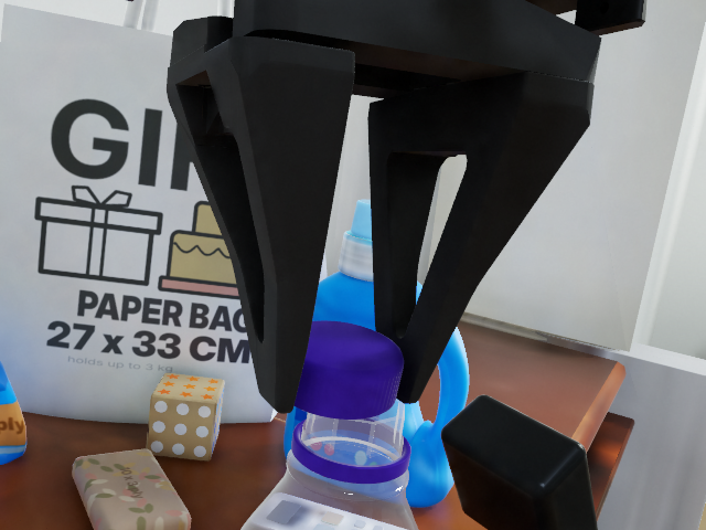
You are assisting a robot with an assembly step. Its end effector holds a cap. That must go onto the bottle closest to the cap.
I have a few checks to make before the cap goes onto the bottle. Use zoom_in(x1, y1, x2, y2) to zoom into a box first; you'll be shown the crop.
zoom_in(220, 250, 450, 480)
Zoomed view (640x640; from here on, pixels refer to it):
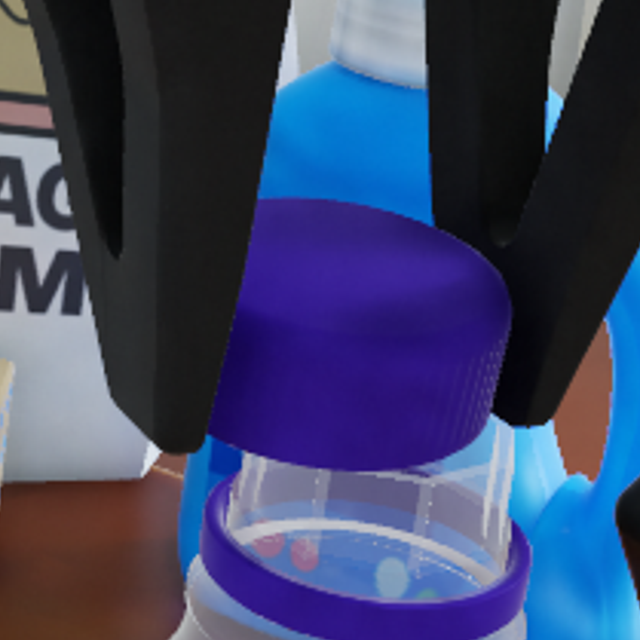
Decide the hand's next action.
Tilt the cap's upper end 7° away from the viewer, pivoting on its bottom. Move the cap 6.0 mm to the right and 1.8 mm away from the viewer. Then slide it straight on.
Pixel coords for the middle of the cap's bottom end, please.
(319, 382)
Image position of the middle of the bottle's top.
(384, 421)
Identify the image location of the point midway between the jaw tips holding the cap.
(332, 422)
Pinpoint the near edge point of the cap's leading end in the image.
(302, 468)
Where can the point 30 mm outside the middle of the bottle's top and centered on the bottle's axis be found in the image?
(437, 88)
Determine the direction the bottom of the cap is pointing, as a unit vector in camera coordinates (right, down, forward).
[-0.16, 0.94, 0.30]
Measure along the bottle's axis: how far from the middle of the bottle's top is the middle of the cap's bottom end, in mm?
3.4 mm
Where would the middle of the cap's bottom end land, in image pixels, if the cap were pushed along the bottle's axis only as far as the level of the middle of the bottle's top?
(314, 418)
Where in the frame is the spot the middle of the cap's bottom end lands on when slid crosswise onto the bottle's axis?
(390, 385)
